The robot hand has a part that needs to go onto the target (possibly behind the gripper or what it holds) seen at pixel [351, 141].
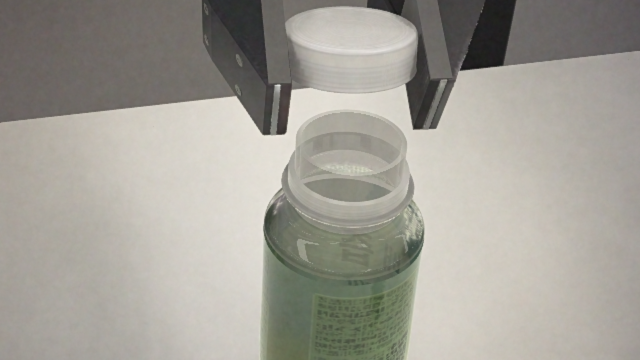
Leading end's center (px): (348, 66)
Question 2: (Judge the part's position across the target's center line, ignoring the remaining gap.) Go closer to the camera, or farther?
Farther.
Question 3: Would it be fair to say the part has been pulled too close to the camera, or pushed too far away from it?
pulled
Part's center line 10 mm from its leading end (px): (350, 33)
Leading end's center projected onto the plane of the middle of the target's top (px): (342, 145)
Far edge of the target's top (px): (354, 109)
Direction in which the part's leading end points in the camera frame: [-0.02, 0.87, 0.49]
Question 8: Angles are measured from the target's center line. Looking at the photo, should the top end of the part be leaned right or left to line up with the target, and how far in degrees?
Right, 2°
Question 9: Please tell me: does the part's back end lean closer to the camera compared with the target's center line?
No
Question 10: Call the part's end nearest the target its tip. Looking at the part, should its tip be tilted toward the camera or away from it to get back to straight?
away
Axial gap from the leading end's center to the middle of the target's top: 28.5 mm
